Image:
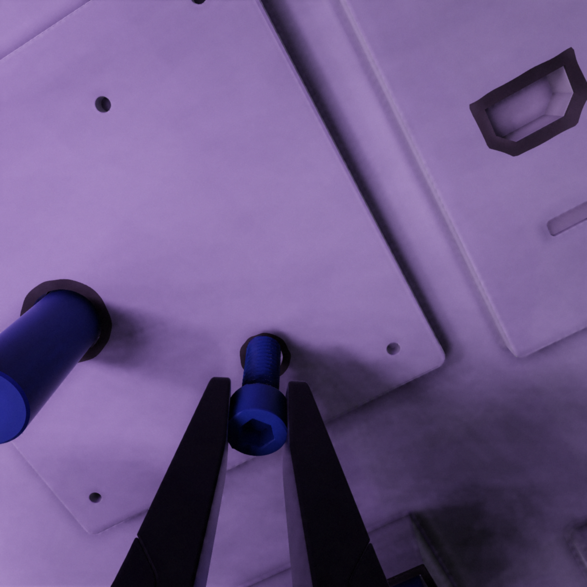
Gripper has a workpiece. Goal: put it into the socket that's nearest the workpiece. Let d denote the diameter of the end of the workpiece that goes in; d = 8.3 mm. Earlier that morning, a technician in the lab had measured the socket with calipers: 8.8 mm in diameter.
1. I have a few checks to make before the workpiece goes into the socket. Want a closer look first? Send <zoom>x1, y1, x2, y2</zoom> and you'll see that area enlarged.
<zoom>190, 290, 360, 460</zoom>
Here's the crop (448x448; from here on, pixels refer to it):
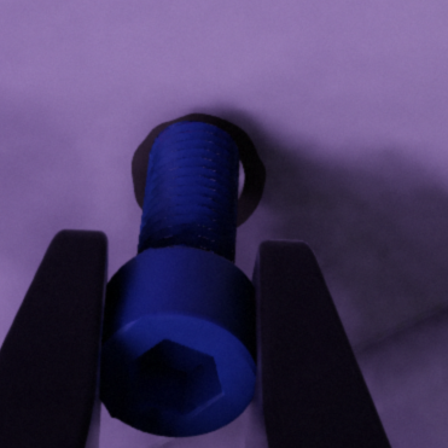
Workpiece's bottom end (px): (194, 153)
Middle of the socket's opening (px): (197, 177)
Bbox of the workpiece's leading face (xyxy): [150, 116, 239, 189]
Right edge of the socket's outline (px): (244, 182)
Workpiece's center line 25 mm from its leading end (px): (177, 342)
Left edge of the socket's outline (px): (151, 173)
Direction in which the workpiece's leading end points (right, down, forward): [0.01, -0.50, 0.87]
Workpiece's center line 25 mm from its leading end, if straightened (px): (181, 290)
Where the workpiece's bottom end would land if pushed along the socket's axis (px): (196, 133)
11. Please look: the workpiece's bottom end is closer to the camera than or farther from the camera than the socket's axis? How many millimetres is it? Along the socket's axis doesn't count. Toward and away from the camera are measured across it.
Closer, 4.5 mm
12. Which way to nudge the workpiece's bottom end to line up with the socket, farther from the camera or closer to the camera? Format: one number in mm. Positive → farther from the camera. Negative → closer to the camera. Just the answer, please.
4.5
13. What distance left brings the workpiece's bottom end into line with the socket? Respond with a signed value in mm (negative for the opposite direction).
-0.5
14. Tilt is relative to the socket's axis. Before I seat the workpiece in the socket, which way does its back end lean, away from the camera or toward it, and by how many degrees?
Away from the camera, by 11.0 degrees.
